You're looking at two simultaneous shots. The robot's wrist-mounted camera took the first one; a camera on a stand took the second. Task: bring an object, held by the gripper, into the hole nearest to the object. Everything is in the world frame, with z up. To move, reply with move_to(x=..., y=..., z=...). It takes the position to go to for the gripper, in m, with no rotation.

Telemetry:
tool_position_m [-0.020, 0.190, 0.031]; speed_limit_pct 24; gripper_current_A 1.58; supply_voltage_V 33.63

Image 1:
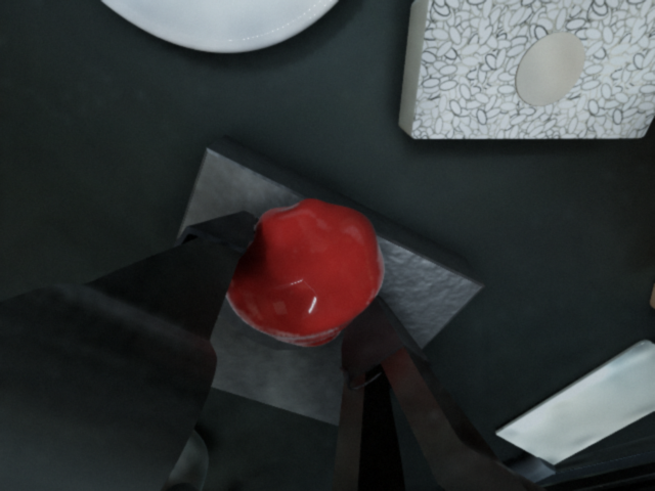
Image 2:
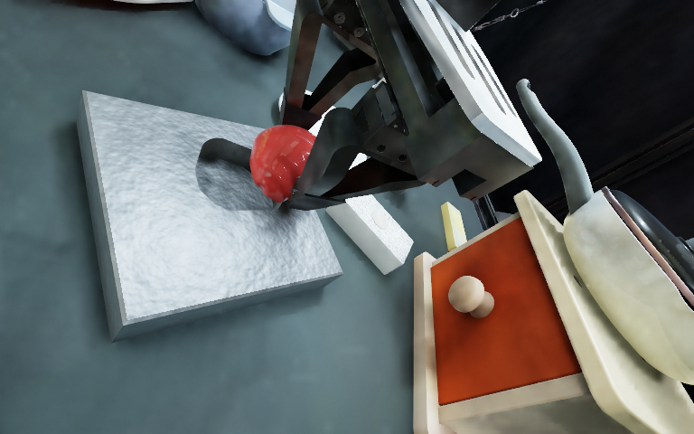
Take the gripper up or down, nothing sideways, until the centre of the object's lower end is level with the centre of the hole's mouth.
move_to(x=-0.020, y=0.190, z=0.023)
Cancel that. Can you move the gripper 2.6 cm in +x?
move_to(x=0.006, y=0.190, z=0.031)
